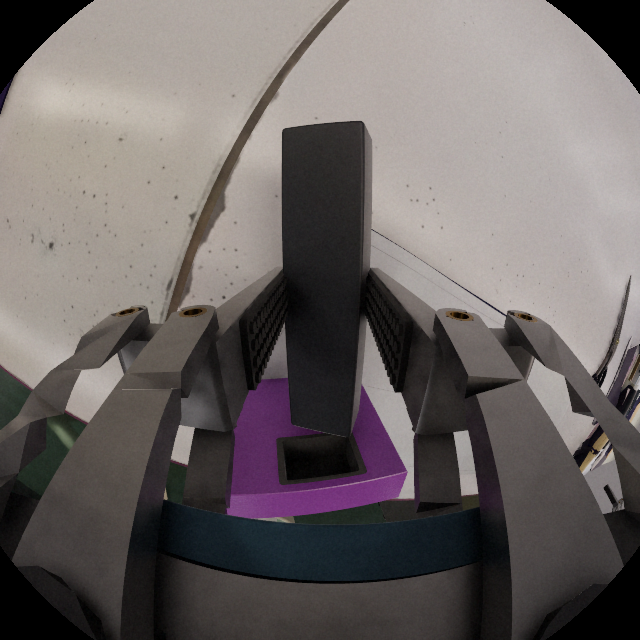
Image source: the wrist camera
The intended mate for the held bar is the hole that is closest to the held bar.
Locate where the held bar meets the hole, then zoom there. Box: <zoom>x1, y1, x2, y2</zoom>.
<zoom>100, 220, 460, 580</zoom>
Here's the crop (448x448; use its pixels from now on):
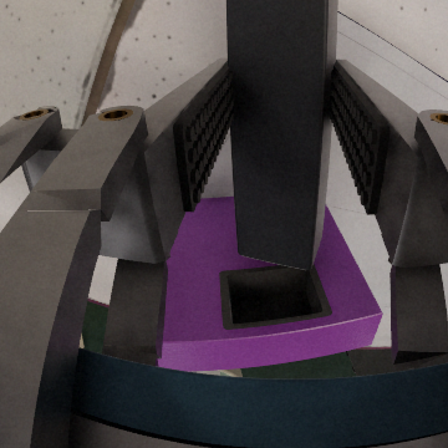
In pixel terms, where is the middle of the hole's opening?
(272, 293)
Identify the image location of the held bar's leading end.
(281, 246)
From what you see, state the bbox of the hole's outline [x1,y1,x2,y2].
[226, 265, 323, 324]
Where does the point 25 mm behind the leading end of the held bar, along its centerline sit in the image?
(282, 204)
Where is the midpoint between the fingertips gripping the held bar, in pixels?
(282, 85)
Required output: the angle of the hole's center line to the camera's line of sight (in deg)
40
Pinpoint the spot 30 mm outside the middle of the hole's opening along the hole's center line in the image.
(272, 246)
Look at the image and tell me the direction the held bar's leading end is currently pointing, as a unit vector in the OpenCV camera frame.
[0.00, 0.93, 0.36]
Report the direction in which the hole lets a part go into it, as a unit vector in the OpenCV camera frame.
[0.00, 0.93, 0.37]
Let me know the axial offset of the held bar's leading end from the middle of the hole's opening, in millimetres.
12.6
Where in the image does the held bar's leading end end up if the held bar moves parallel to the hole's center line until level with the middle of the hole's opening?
(281, 264)
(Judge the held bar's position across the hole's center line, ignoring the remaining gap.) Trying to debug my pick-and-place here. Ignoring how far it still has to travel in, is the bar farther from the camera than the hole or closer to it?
Farther
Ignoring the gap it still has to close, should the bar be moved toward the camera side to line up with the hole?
Yes
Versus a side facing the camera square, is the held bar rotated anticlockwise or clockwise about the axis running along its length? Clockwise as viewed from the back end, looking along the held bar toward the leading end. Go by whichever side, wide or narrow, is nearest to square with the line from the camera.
clockwise
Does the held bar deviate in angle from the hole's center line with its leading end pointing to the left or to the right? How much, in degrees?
0 degrees
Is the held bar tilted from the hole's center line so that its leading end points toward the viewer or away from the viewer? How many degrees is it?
1 degree toward
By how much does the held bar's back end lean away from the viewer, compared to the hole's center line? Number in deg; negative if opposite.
+1
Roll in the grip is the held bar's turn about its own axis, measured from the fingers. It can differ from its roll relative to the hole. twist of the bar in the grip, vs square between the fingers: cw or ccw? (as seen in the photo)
cw
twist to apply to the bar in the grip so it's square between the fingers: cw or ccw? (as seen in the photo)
ccw
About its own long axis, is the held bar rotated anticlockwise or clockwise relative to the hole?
clockwise
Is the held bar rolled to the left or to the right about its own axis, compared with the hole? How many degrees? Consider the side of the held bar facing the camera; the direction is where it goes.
28 degrees left
